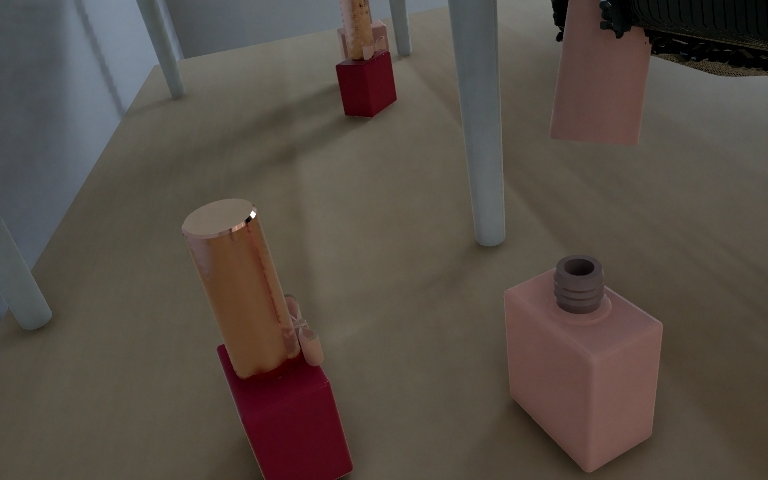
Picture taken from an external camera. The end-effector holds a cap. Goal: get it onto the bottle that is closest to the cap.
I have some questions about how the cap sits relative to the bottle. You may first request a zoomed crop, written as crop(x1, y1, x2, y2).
crop(310, 0, 750, 440)
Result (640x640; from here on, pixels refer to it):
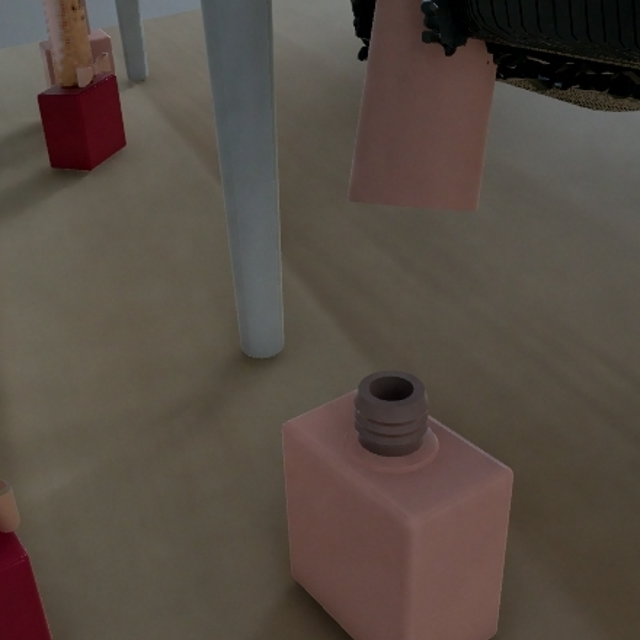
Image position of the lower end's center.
(410, 205)
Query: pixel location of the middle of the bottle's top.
(391, 388)
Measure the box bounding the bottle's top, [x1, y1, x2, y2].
[357, 370, 425, 407]
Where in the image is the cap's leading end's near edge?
(414, 207)
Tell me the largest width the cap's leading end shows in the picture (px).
131 px
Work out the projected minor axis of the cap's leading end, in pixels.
3 px
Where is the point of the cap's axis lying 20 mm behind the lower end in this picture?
(431, 55)
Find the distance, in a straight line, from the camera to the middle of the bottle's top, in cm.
14.6 cm
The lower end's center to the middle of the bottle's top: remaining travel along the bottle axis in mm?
30.5 mm
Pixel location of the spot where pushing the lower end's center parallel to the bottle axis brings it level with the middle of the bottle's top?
(406, 385)
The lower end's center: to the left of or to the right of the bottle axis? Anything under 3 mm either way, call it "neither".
neither
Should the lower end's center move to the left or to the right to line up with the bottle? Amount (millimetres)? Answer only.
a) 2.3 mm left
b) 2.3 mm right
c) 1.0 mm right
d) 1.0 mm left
a
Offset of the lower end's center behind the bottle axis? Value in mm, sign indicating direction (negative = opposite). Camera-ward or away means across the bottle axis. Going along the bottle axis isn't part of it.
0.9
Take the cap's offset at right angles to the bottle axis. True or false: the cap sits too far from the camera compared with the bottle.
True
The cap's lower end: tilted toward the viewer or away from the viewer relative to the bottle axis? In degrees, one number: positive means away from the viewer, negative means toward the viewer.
-23
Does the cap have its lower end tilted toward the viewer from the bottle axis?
Yes
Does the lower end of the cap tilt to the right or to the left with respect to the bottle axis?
Left
